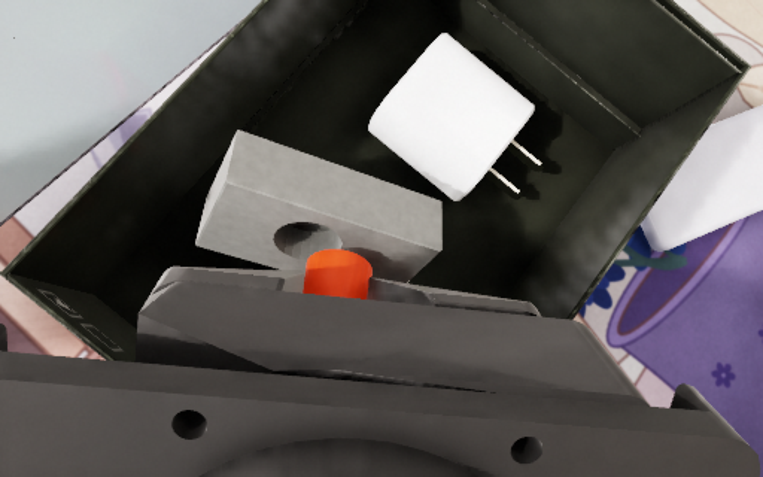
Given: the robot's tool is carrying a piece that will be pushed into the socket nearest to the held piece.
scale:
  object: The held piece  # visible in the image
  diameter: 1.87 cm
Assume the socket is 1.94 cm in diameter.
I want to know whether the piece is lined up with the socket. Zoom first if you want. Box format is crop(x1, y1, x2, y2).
crop(280, 130, 480, 330)
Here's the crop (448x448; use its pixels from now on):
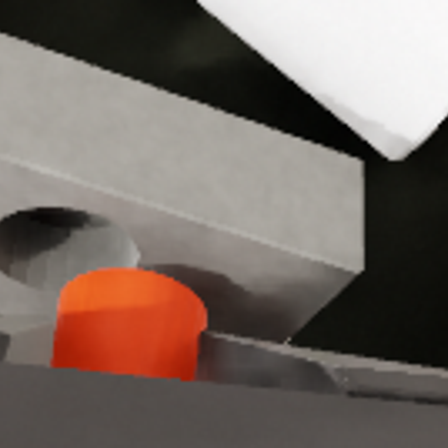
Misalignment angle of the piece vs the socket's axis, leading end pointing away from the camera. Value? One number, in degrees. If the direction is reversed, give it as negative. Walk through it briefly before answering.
If it were straight, the piece would be seen about 59° from end-on
It's seen about 58° from end-on
Its back end leans 59 - 58 = 1° nearer to the camera, so its leading end points further from the camera
=> 1
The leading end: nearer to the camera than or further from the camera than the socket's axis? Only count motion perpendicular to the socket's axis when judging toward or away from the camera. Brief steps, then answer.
Leading end at (132, 310), socket at (61, 252)
Gap along the axis ≈ 5.7 mm
Pushed straight in, it lands at (136, 272)
Its miss has a component of 11.7 px further from the camera
Scale that way ≈ 4.33 px/mm
Offset = 11.7 / 4.33 = 2.7 mm
=> further
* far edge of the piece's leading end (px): (127, 348)
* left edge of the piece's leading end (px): (58, 298)
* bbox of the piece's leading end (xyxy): [59, 267, 206, 349]
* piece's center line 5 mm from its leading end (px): (127, 344)
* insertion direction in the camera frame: [0.05, -0.83, 0.56]
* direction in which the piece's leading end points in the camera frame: [0.10, -0.81, 0.57]
